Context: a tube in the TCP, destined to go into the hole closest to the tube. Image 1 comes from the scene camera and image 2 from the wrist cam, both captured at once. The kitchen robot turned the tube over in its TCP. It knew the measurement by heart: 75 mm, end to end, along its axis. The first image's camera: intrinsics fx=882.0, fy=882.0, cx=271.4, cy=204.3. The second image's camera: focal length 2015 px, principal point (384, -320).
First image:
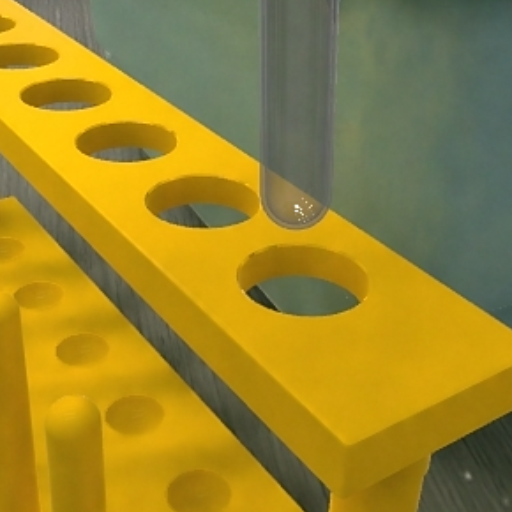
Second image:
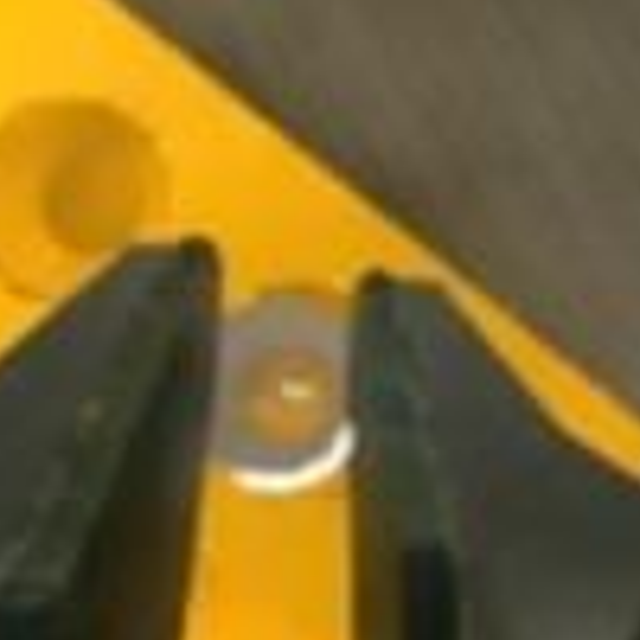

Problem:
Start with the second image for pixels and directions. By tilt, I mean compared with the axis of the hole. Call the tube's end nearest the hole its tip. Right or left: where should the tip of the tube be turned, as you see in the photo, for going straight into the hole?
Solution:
left

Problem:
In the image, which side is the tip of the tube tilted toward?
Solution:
Right

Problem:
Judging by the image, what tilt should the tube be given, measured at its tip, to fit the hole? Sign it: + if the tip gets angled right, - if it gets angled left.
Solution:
-4°

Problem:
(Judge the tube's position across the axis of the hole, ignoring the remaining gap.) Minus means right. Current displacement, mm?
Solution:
2 mm

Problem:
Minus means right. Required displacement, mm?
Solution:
-2 mm

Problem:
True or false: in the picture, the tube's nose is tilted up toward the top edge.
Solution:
False
